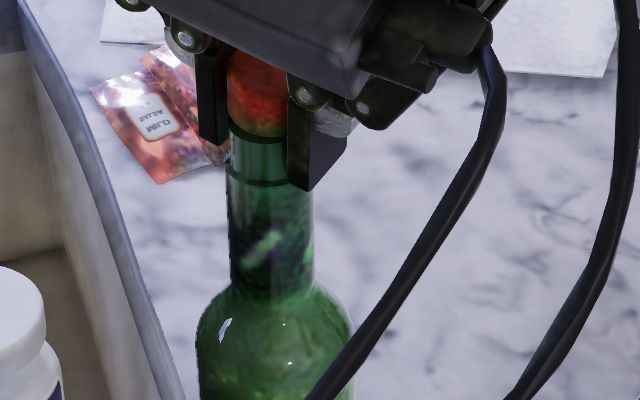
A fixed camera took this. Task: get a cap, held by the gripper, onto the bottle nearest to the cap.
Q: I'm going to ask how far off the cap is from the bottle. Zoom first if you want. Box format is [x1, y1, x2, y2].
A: [150, 0, 340, 190]
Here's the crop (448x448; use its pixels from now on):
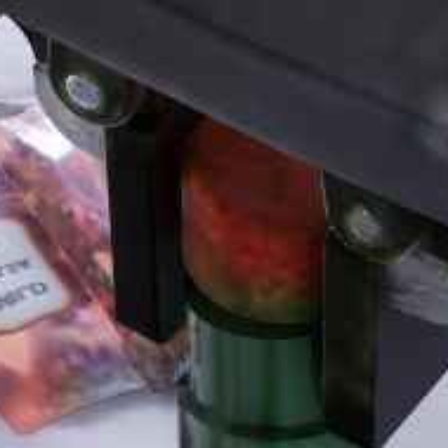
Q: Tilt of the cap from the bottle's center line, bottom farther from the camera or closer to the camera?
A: farther
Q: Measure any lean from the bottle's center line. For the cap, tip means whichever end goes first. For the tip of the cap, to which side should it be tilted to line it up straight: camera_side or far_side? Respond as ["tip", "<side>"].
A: ["tip", "camera_side"]
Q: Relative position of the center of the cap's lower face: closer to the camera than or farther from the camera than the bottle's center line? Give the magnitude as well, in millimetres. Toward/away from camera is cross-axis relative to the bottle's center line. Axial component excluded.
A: 2.0 mm farther
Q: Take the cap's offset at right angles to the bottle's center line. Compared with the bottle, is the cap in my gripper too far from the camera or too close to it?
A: It's too far from the camera.
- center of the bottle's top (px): (277, 284)
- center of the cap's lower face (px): (290, 246)
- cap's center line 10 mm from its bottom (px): (290, 187)
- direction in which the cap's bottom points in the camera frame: [-0.01, 0.66, 0.75]
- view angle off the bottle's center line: 55°
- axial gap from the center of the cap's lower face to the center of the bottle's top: 4.0 mm
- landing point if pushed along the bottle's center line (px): (291, 273)
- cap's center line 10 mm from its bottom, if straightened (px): (288, 176)
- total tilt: 12°
